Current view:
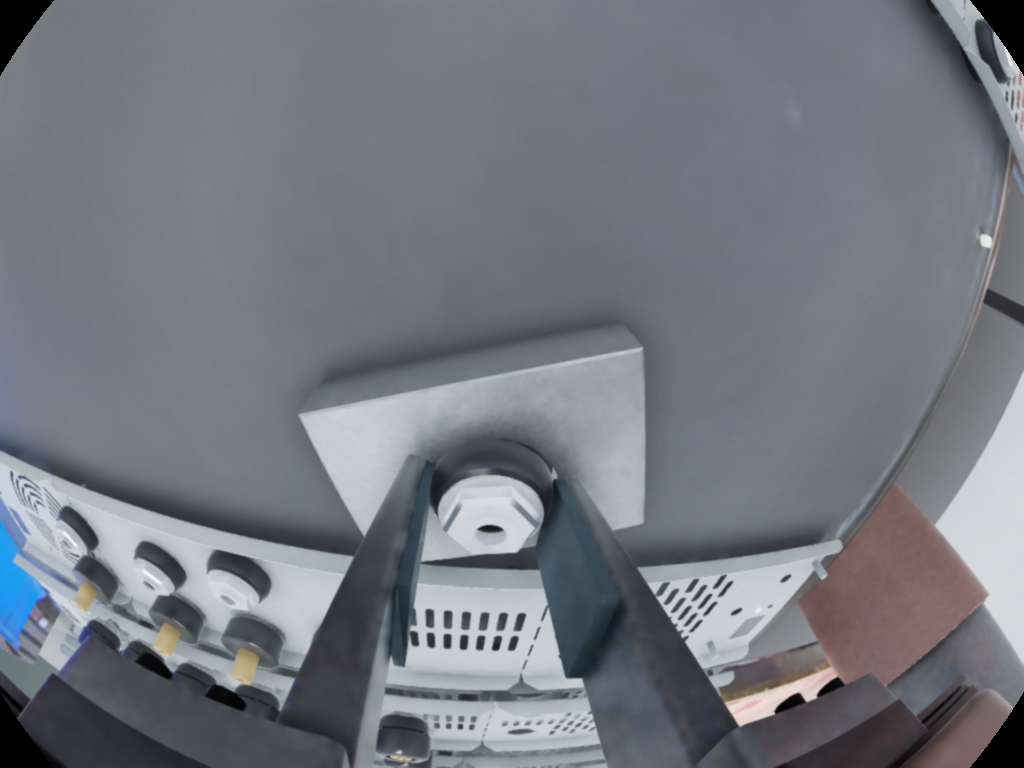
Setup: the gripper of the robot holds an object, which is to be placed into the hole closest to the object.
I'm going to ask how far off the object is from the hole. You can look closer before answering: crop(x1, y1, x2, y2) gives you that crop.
crop(360, 320, 610, 570)
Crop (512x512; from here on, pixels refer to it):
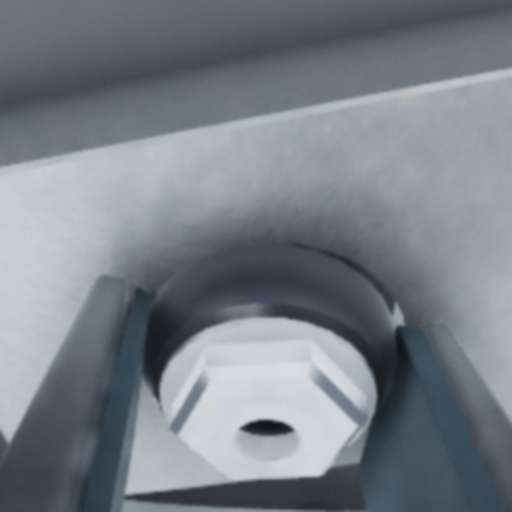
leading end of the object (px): (269, 343)
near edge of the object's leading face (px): (266, 244)
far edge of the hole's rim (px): (276, 437)
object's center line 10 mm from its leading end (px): (267, 405)
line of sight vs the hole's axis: 42.7 deg
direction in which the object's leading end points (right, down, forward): [-0.02, -0.49, 0.87]
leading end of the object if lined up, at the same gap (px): (274, 372)
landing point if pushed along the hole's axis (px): (268, 321)
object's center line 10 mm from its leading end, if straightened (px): (271, 404)
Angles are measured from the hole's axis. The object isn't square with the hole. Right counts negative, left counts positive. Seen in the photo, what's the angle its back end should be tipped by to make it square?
-2.2°
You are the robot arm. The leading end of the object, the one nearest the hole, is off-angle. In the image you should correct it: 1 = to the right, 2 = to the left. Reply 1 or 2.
2
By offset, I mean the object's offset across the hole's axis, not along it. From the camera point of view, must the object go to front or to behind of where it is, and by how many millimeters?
To behind, 4.8 mm
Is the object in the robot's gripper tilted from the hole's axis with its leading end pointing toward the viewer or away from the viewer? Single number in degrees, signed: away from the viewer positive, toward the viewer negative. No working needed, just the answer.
-1.3
